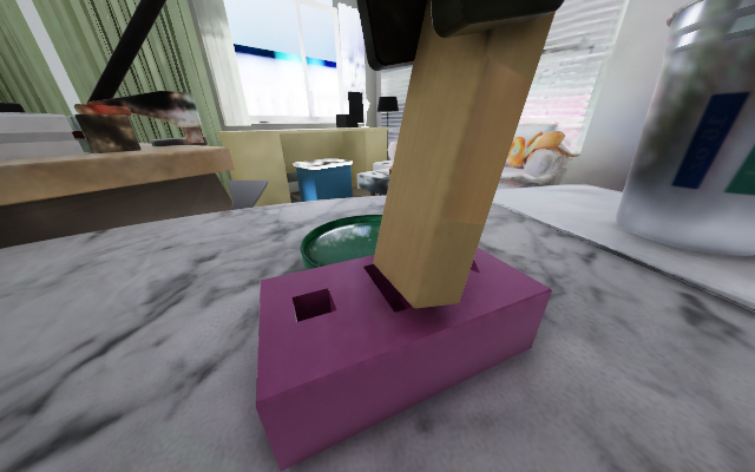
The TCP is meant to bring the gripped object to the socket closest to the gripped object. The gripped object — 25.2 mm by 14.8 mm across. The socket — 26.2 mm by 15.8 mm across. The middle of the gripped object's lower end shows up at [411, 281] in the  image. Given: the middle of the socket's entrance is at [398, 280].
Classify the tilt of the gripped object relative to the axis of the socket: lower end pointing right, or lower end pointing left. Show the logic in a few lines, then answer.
Lower end at [411, 281]
50 mm back along its center line: [459, 93]
If it were straight, that would be at [421, 81]
The difference has a component of 43.1 px right
At about 4.65 px/mm, that's 43.1 / 4.65 = 9.3 mm
Its top leans asin(9.3 / 50) = 11° that way, so its lower end points left
So: Left
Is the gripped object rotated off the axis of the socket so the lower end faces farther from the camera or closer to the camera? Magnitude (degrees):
Closer, 10 deg
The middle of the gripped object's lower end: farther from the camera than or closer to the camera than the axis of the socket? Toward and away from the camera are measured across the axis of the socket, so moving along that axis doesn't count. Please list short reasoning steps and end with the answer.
Lower end at [411, 281], socket at [398, 280]
Gap along the axis ≈ 5.4 mm
Pushed straight in, it lands at [410, 296]
Its miss has a component of 15.3 px closer to the camera
Scale that way ≈ 1.94 px/mm
Offset = 15.3 / 1.94 = 7.9 mm
So: Closer
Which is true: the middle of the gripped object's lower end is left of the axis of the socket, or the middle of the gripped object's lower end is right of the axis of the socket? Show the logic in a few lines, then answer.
Lower end at [411, 281], socket at [398, 280]
Gap along the axis ≈ 5.4 mm
Pushed straight in, it lands at [410, 296]
Its miss has a component of 12.9 px right
Scale that way ≈ 3.15 px/mm
Offset = 12.9 / 3.15 = 4.1 mm
So: Right
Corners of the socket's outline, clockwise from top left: [362, 266], [400, 257], [441, 297], [394, 312]
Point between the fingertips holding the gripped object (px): [445, 45]
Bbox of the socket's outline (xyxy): [362, 257, 441, 312]
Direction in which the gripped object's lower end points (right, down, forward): [-0.19, 0.94, 0.28]
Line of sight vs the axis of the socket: 54 deg
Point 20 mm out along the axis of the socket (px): [399, 225]
